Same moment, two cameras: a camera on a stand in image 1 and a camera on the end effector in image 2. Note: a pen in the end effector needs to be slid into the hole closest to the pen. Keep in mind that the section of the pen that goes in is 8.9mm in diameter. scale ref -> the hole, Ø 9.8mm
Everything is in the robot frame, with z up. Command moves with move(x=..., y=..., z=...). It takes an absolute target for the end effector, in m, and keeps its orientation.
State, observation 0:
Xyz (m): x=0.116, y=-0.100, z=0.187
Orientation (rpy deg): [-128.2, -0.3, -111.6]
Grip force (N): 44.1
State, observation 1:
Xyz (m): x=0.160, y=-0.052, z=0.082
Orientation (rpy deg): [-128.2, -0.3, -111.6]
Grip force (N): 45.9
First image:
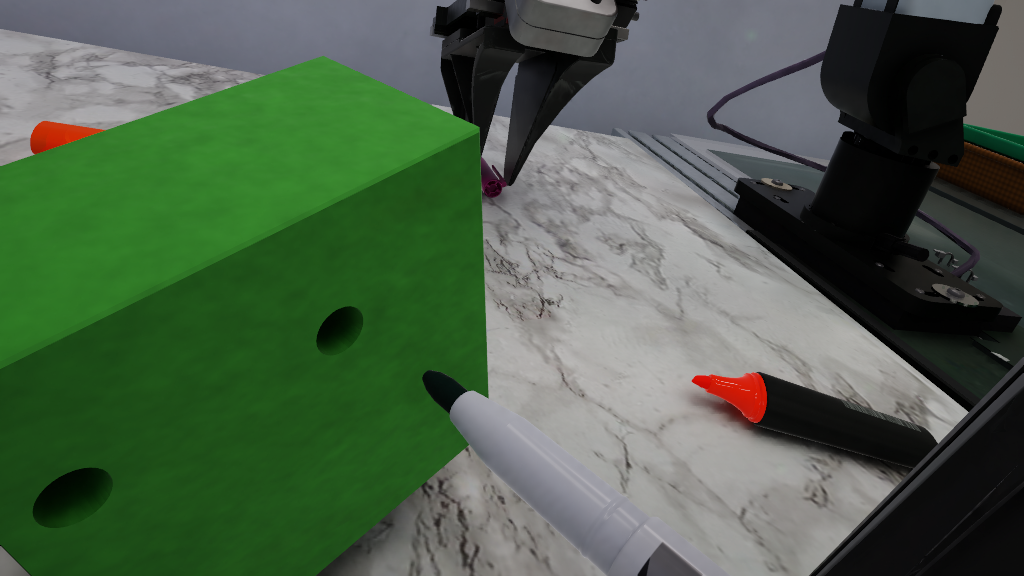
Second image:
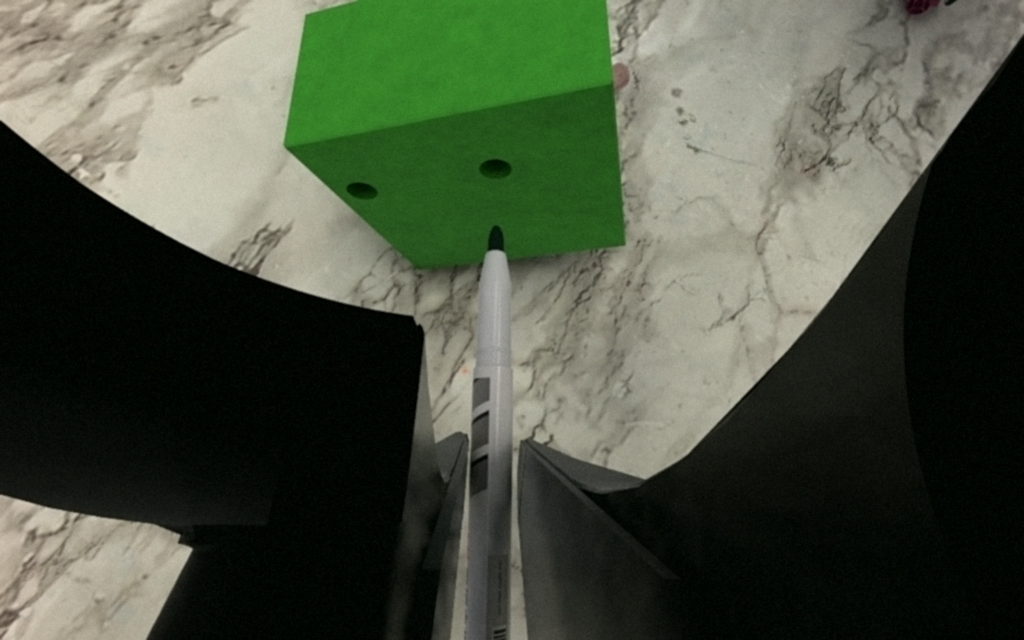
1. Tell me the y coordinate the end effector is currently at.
-0.052

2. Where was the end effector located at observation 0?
x=0.116, y=-0.100, z=0.187
